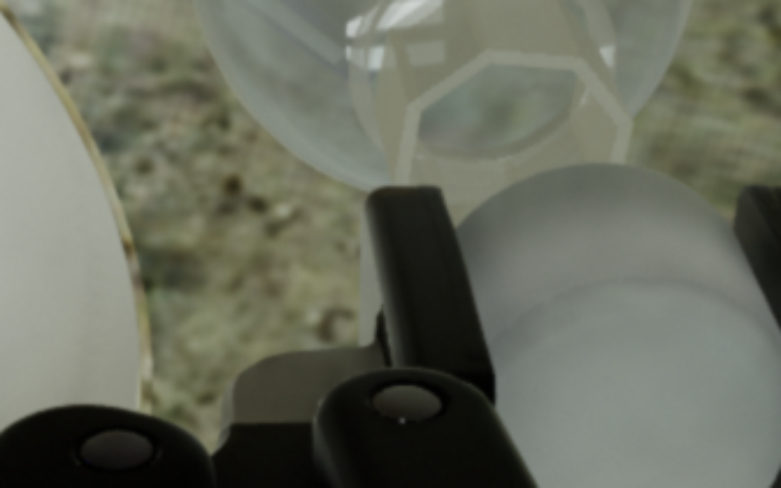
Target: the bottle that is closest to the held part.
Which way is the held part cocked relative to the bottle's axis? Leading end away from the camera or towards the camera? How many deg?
3.9° away

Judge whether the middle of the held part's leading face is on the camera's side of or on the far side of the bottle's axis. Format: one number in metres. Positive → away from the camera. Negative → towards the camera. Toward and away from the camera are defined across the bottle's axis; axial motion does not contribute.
0.004

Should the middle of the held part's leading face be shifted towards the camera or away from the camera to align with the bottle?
towards

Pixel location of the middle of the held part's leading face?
[584, 309]

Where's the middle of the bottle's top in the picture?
[512, 156]

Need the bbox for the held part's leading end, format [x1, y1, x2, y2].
[420, 162, 748, 445]

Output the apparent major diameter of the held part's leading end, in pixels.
333

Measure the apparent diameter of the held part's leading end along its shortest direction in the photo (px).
279

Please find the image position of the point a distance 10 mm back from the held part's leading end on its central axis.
[606, 371]

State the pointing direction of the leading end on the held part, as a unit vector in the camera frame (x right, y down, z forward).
[-0.06, -0.43, 0.90]

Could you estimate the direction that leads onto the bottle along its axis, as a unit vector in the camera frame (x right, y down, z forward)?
[-0.08, -0.49, 0.87]

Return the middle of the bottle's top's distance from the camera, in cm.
18.5 cm

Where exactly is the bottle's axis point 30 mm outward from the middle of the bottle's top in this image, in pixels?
[572, 340]

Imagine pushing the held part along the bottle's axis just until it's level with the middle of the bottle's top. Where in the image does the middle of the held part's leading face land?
[542, 187]

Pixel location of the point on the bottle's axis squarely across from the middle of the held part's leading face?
[551, 276]
